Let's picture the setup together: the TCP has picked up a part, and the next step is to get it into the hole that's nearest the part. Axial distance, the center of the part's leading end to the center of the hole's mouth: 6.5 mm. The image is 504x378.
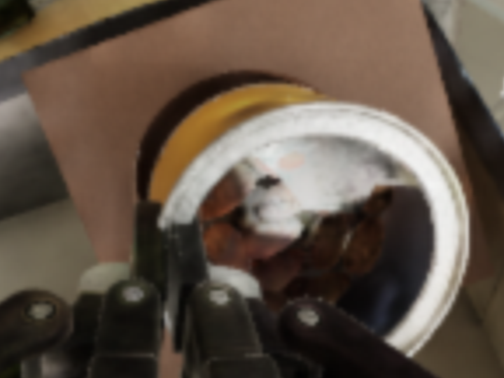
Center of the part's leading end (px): (266, 201)
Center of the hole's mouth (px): (250, 188)
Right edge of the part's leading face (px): (379, 197)
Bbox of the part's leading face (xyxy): [147, 82, 378, 308]
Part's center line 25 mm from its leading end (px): (284, 223)
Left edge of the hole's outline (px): (131, 189)
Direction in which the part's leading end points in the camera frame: [-0.14, -0.31, 0.94]
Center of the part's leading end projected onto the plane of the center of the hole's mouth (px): (263, 198)
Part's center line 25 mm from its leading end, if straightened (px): (278, 216)

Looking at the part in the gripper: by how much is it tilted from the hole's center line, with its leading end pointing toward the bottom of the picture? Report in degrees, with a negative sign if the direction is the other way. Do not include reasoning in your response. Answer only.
-6

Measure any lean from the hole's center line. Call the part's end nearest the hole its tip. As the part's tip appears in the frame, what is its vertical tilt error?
Tip tilted up

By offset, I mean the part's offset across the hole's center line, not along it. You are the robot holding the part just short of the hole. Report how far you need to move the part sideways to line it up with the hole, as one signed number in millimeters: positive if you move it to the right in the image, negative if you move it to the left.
-5.1 mm

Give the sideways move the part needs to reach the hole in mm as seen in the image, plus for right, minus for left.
-5.1 mm

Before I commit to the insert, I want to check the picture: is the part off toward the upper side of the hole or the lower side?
It's off toward the lower side in the picture.

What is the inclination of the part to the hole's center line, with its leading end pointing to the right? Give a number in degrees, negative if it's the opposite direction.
-5

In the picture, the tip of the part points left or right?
left
